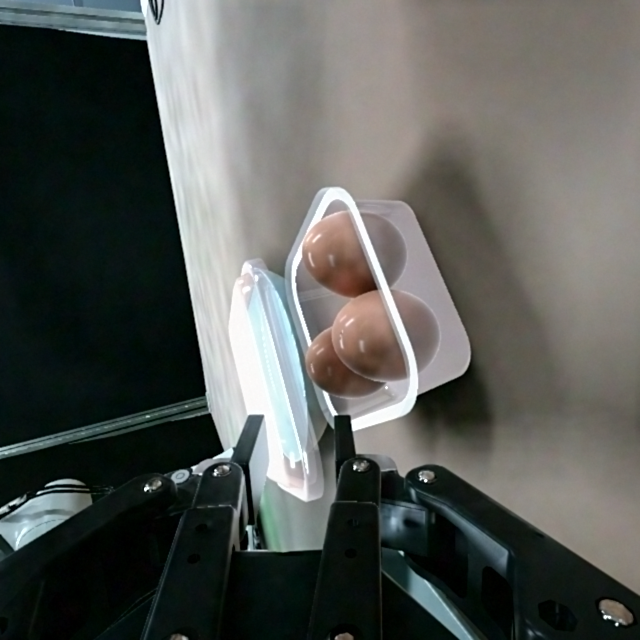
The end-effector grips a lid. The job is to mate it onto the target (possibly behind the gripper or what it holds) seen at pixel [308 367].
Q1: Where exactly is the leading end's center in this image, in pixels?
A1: (275, 382)

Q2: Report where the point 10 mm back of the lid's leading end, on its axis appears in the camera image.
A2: (255, 387)

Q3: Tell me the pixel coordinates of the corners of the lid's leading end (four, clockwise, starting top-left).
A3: (260, 238), (334, 505), (285, 482), (243, 316)

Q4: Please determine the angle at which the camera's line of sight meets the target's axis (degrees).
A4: 71

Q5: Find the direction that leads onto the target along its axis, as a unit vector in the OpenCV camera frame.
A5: [0.91, -0.19, 0.38]

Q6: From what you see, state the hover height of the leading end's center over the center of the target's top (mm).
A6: 17.7

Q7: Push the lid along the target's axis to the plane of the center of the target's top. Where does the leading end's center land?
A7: (308, 373)

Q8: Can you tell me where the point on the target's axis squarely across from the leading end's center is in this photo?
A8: (275, 376)

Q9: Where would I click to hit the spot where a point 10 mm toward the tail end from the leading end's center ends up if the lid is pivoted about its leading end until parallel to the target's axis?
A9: (255, 387)

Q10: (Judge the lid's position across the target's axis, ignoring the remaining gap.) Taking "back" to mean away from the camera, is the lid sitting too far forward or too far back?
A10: too far back

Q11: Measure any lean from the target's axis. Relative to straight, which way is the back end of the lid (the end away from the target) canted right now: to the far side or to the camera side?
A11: Far side

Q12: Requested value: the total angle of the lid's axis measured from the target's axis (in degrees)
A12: 4
